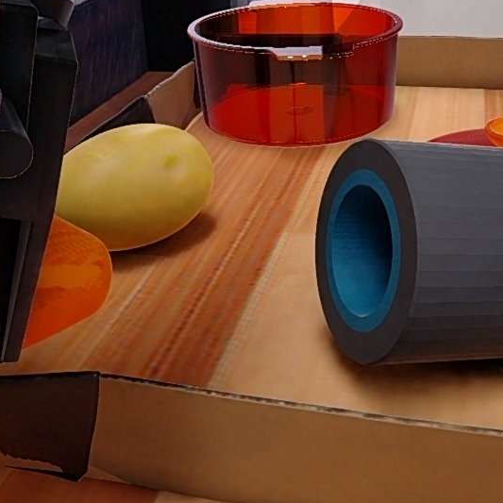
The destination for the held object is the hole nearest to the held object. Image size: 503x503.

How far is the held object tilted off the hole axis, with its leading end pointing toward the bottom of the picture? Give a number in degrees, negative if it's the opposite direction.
1
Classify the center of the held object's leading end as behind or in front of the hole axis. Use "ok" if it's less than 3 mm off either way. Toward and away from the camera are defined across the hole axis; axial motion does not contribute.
In front
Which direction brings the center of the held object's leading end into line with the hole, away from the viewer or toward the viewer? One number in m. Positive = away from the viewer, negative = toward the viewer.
0.006
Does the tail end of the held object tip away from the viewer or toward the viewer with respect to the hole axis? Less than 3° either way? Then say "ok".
Toward
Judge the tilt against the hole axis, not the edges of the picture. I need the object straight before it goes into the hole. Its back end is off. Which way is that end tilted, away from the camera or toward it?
Toward the camera.
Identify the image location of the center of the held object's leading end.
[110, 275]
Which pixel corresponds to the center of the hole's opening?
[359, 249]
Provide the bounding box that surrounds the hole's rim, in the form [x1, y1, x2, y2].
[331, 184, 392, 316]
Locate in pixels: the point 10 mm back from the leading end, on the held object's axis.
[48, 275]
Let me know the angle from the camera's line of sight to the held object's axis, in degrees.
76°
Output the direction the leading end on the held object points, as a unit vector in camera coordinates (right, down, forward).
[0.89, 0.07, 0.46]
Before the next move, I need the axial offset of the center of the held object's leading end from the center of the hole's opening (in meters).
0.050 m
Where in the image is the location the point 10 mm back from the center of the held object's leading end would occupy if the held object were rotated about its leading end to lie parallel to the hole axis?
[47, 276]
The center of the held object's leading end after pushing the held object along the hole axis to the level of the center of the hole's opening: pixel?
[375, 274]
